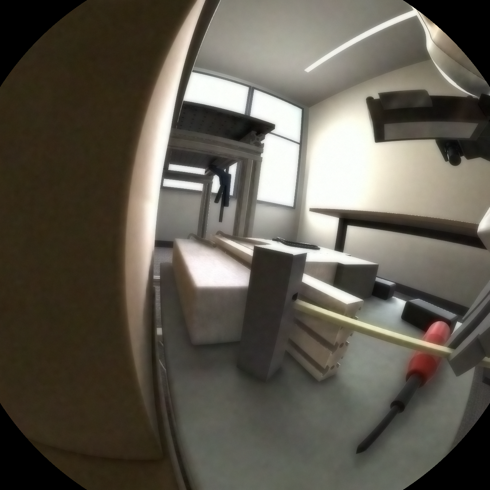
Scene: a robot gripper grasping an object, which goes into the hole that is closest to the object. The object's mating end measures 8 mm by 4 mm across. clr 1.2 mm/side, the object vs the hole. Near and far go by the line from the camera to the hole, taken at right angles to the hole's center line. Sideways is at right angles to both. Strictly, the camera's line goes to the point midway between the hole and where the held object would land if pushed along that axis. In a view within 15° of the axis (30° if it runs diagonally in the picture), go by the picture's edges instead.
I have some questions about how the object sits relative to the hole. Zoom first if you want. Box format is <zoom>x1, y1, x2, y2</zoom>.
<zoom>260, 240, 360, 340</zoom>
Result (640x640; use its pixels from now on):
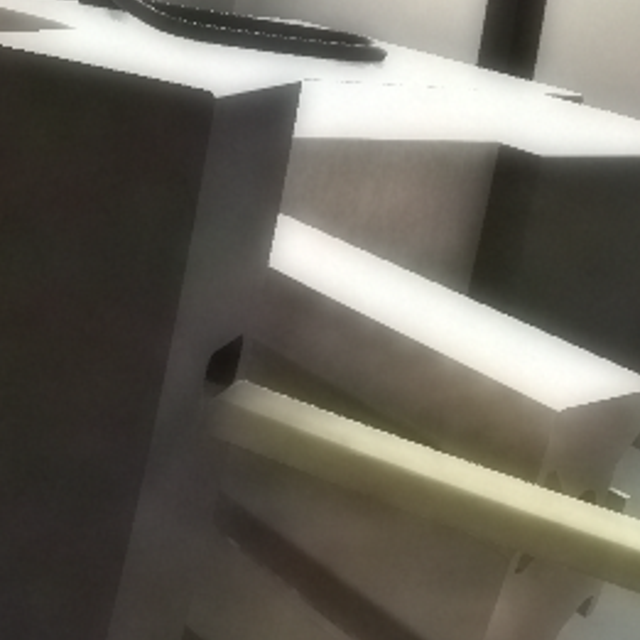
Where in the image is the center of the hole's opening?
(222, 370)
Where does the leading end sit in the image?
(219, 403)
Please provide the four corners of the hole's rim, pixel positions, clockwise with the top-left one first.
(209, 355), (245, 331), (234, 384), (197, 411)
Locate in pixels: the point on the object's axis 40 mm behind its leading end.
(592, 540)
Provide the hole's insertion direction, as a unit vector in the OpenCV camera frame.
[-0.80, -0.18, 0.57]
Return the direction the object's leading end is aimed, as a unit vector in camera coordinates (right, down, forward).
[-0.78, -0.23, 0.58]
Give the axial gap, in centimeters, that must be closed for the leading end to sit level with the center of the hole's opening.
0.3 cm
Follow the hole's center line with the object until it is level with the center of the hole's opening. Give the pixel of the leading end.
(194, 395)
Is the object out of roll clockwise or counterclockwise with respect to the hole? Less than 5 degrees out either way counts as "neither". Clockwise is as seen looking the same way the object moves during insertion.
neither
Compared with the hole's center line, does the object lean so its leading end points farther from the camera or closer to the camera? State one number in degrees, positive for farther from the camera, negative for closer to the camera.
0
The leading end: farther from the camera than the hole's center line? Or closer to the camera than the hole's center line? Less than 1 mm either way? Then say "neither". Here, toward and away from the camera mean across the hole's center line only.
Closer
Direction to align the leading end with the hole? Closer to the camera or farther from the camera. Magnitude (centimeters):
Farther, 0.6 cm
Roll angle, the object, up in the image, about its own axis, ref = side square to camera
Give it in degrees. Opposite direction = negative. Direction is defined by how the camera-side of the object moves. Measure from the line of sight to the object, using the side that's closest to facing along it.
-25
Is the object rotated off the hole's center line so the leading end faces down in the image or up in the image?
Up
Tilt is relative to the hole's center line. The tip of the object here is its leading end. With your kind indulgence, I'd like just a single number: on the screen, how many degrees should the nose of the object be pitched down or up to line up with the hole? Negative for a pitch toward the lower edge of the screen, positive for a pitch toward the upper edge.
-3°
